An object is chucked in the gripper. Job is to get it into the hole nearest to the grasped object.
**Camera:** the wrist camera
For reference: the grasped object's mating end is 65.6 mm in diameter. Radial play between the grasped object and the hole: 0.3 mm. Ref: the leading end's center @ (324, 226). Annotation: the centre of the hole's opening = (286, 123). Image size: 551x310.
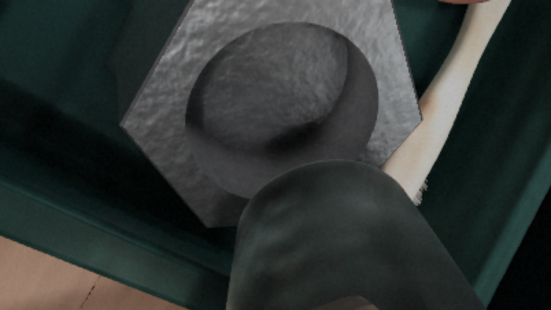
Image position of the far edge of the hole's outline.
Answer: (315, 191)
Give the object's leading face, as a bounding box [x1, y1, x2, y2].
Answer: [238, 156, 406, 281]
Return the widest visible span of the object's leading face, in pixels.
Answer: 171
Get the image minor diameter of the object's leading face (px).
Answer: 120
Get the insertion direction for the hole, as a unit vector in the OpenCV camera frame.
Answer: [-0.29, -0.69, 0.66]
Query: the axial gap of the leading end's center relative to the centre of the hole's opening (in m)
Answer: 0.0324
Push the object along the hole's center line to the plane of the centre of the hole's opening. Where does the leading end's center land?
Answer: (297, 166)
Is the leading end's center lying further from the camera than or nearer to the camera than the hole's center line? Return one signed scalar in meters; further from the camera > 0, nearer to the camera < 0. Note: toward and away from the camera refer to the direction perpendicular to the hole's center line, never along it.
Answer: 0.0186
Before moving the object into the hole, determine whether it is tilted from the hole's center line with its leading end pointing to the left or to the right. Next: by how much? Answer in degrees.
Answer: 7° right
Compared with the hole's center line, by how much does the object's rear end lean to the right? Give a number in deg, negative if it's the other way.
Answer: -7
